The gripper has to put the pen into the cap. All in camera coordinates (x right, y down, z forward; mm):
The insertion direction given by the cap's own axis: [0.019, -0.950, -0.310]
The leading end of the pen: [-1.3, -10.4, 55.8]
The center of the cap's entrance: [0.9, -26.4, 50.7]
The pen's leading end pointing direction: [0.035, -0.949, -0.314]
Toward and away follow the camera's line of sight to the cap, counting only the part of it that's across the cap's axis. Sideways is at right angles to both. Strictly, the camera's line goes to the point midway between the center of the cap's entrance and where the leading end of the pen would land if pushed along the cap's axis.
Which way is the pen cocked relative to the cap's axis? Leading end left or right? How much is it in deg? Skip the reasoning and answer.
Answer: 1° right

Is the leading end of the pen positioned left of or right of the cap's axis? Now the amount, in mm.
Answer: 2 mm left

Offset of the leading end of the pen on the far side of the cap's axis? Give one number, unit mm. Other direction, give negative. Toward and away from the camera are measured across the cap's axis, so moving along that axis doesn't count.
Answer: 0
